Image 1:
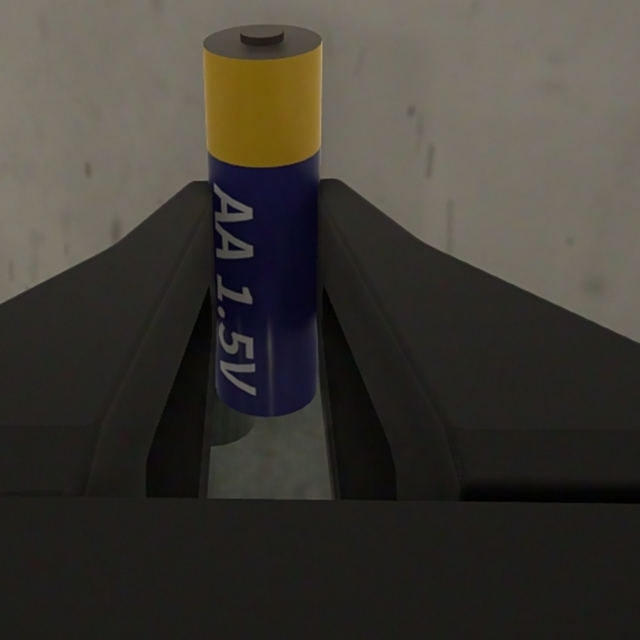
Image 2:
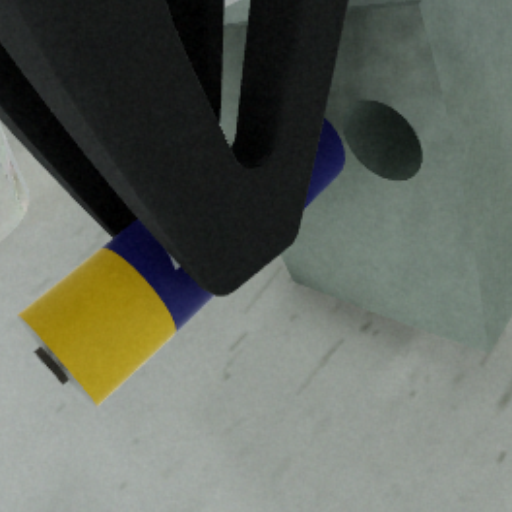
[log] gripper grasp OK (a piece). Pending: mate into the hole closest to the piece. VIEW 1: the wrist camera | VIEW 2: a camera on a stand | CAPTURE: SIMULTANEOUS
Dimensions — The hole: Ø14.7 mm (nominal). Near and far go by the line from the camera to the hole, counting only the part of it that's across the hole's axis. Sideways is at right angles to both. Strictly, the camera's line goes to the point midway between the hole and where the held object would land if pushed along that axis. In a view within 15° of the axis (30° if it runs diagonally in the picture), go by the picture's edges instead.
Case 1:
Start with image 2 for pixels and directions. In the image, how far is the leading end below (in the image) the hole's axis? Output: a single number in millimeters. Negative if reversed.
-7.4

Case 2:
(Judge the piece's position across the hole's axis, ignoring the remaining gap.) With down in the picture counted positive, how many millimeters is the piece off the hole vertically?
-7.4 mm

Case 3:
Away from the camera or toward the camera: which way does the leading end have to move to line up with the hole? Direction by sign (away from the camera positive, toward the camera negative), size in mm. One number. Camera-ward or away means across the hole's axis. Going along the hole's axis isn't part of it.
-4.8

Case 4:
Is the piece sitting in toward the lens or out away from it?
out

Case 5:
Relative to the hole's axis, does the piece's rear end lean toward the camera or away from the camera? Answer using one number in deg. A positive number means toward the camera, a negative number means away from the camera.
6
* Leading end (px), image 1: (266, 387)
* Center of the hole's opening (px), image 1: (202, 414)
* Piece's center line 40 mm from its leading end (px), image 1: (263, 110)
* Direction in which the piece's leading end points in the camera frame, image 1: [0.06, 0.89, 0.45]
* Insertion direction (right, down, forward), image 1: [-0.03, 0.91, 0.41]
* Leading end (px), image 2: (308, 142)
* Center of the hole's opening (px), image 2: (381, 141)
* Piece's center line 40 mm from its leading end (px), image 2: (108, 316)
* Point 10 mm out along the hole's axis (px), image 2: (343, 178)
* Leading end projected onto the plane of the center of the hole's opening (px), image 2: (335, 120)
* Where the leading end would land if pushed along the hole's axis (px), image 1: (262, 430)
